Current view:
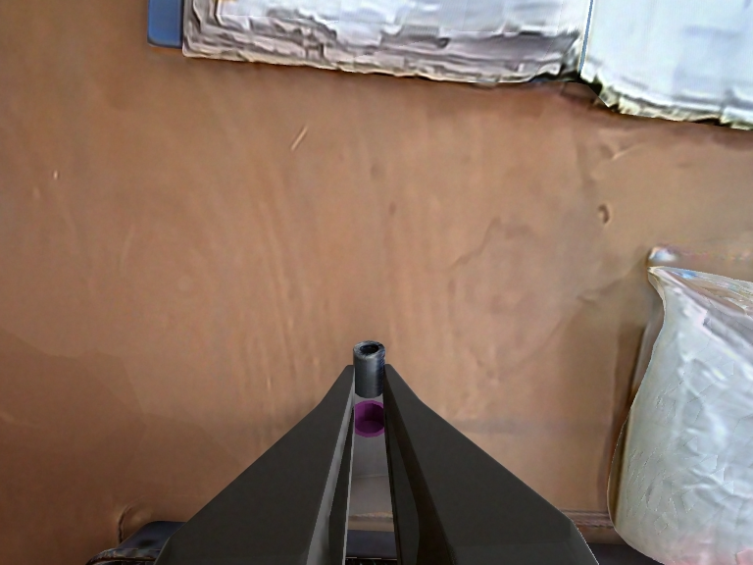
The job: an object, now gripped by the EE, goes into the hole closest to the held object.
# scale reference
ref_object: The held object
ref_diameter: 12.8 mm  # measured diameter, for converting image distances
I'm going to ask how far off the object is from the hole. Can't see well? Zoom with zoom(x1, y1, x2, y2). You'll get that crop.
zoom(280, 330, 440, 490)
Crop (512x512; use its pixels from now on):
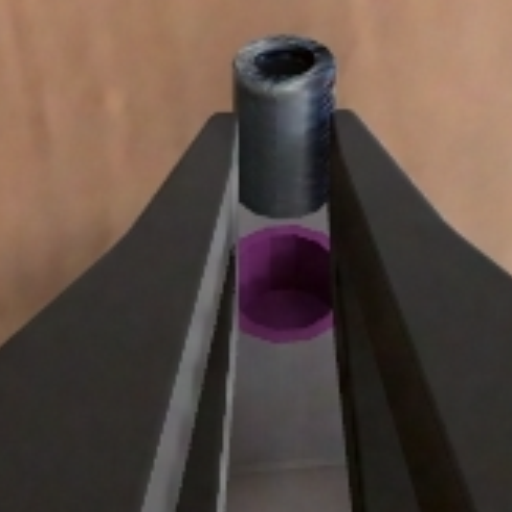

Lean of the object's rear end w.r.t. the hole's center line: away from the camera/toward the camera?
away

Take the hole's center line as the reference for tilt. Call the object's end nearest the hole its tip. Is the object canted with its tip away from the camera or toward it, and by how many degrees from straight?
Tip toward the camera, 5°

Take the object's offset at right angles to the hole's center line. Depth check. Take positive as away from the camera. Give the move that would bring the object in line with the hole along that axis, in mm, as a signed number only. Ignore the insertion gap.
+3.8

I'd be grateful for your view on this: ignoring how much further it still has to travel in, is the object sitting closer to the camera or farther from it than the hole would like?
closer
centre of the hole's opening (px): (286, 279)
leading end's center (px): (284, 187)
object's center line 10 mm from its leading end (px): (284, 120)
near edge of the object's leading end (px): (283, 222)
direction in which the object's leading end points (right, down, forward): [-0.01, 0.95, 0.30]
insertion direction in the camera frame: [-0.01, 0.92, 0.39]
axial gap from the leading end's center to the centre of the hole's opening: 20.4 mm
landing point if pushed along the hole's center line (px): (283, 302)
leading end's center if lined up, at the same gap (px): (286, 166)
